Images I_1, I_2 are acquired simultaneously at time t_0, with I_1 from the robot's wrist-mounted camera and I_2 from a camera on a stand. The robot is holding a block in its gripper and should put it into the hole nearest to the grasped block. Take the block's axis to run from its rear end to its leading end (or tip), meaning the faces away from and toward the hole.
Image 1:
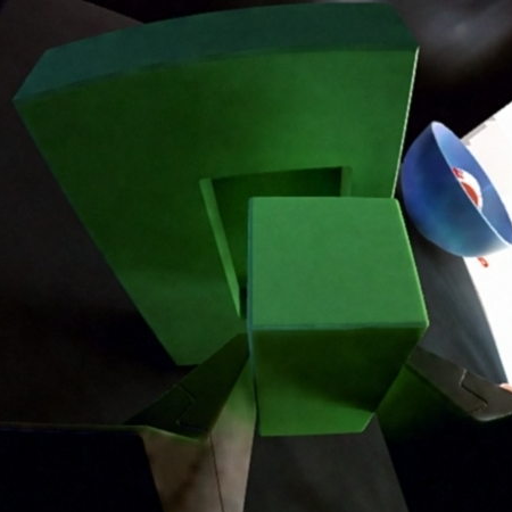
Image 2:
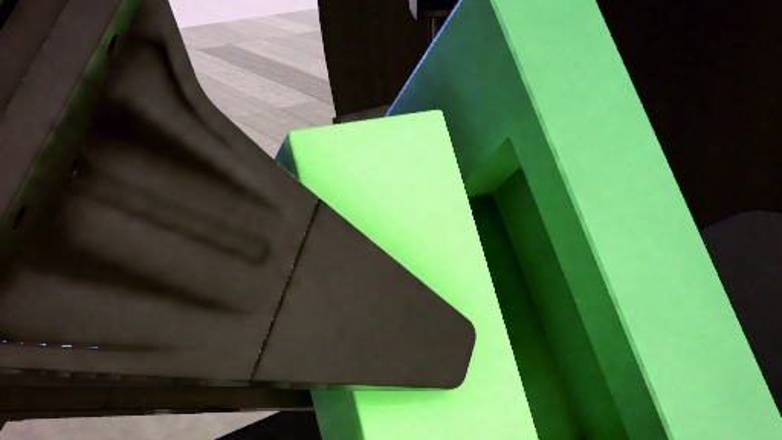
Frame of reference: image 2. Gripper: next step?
Roll the block 5° counterclockwise, as seen from its rear end. Move the block 10 mm down in the image and 5 mm away from the camera. Then slide it straight in.

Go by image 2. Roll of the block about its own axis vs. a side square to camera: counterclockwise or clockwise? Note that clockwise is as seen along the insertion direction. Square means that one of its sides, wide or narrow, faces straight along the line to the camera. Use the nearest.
counterclockwise
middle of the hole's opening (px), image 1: [283, 258]
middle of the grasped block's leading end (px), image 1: [313, 285]
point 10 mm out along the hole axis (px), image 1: [286, 288]
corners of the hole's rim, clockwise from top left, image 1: [198, 179], [352, 165], [339, 311], [239, 319]
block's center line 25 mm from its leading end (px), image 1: [321, 381]
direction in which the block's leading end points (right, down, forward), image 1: [-0.04, -0.87, 0.49]
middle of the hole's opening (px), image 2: [530, 322]
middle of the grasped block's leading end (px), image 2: [458, 286]
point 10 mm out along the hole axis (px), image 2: [486, 334]
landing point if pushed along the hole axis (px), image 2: [528, 268]
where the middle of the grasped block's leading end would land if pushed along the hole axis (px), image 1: [307, 235]
